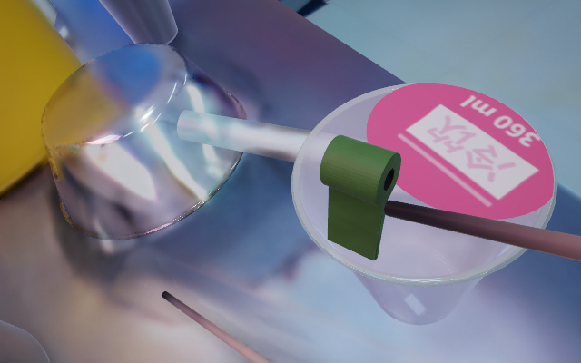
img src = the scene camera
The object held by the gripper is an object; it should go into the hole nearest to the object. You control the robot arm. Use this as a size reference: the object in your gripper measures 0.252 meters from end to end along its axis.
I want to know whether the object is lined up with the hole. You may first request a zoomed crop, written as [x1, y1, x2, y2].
[330, 100, 520, 290]
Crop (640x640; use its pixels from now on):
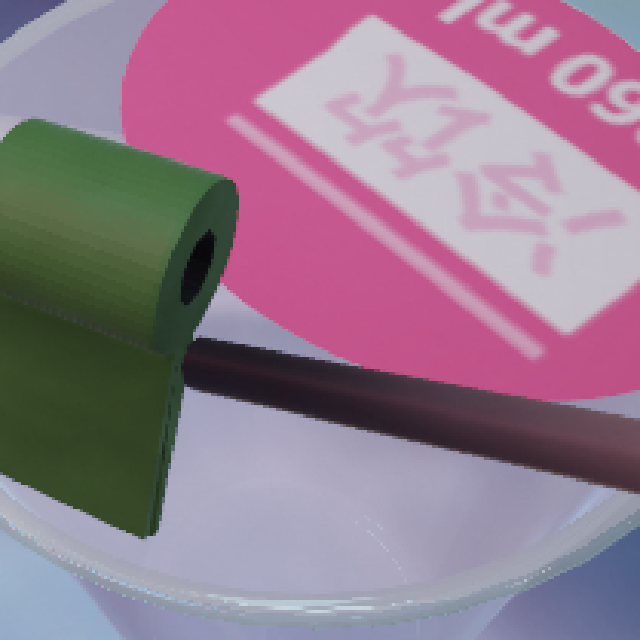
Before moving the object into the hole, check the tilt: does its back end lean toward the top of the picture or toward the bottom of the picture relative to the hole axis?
Up
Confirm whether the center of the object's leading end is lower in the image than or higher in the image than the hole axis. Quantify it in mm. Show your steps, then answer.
Leading end at [196, 363], hole at [197, 267]
Gap along the axis ≈ 4.3 mm
Pushed straight in, it lands at [151, 346]
Its miss has a component of 89.5 px toward the bottom of the picture
Scale that way ≈ 11.23 px/mm
Offset = 89.5 / 11.23 = 8.0 mm
So: 8.0 mm lower
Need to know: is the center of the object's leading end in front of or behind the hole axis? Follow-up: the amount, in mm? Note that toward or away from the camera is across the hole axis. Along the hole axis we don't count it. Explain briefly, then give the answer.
Leading end at [196, 363], hole at [197, 267]
Gap along the axis ≈ 4.3 mm
Pushed straight in, it lands at [151, 346]
Its miss has a component of 15.3 px toward the viewer
Scale that way ≈ 3.38 px/mm
Offset = 15.3 / 3.38 = 4.5 mm
So: 4.5 mm in front
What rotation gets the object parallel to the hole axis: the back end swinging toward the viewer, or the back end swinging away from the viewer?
Away
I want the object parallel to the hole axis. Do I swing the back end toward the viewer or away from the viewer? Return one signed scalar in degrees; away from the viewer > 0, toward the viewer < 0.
17
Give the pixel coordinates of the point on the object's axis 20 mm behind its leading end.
[425, 411]
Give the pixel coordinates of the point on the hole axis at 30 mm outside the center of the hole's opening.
[550, 390]
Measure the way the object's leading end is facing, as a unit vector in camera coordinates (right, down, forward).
[-0.68, -0.13, 0.72]
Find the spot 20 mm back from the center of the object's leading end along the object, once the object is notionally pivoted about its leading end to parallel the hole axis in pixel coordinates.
[433, 455]
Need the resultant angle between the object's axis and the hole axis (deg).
19
